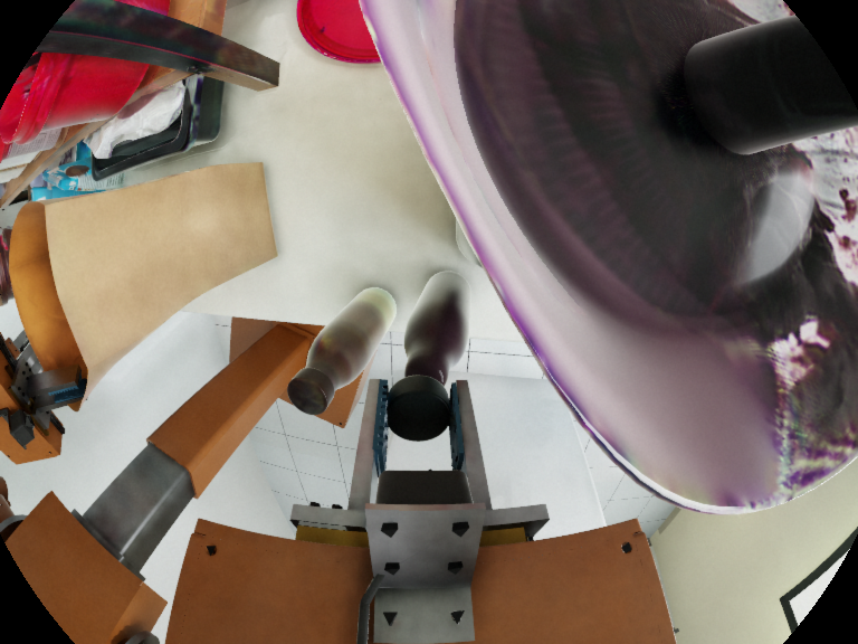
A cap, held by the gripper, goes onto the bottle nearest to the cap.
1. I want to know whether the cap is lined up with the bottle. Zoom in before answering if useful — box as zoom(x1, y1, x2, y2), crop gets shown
zoom(350, 330, 480, 460)
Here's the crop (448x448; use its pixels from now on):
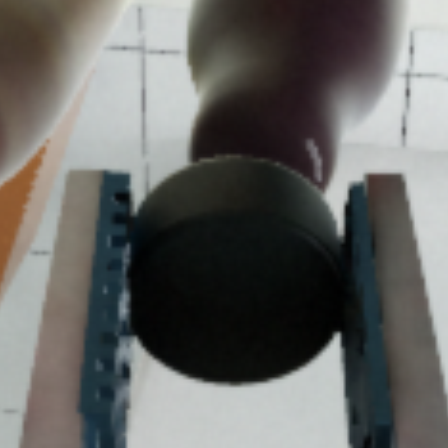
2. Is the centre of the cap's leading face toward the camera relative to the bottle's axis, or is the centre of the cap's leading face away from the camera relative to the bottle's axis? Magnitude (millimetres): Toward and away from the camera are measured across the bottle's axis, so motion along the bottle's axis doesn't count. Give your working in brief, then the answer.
Leading end at (234, 243), bottle at (256, 178)
Gap along the axis ≈ 27.9 mm
Pushed straight on, it lands at (261, 146)
Its miss has a component of 31.6 px toward the camera
Scale that way ≈ 4.86 px/mm
Offset = 31.6 / 4.86 = 6.5 mm
Answer: toward, 6.5 mm
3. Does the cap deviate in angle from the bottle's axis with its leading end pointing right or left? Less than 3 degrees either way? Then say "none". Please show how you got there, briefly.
Leading end at (234, 243)
10 mm back along its center line: (235, 285)
If it were straight, that would be at (223, 285)
The difference has a component of 11.5 px right
At about 7.02 px/mm, that's 11.5 / 7.02 = 1.6 mm
Its rear end leans asin(1.6 / 10) = 9° that way, so its leading end points left
Answer: left
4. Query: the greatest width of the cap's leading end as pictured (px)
209 px
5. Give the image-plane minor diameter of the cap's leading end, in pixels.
169 px
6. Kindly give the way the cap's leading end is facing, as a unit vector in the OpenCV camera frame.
[-0.04, -0.38, 0.92]
